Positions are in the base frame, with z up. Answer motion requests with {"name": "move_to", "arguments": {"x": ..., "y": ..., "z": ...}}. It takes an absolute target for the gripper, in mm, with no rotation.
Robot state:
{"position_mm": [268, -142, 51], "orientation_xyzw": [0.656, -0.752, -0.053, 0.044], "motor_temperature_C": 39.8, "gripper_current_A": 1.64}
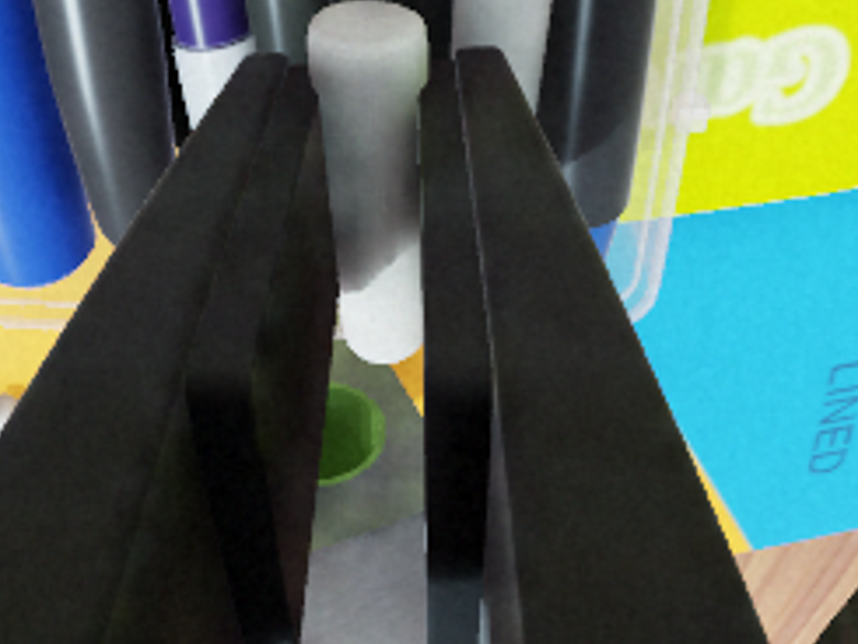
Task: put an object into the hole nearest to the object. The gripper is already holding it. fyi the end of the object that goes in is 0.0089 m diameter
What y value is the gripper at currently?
-142
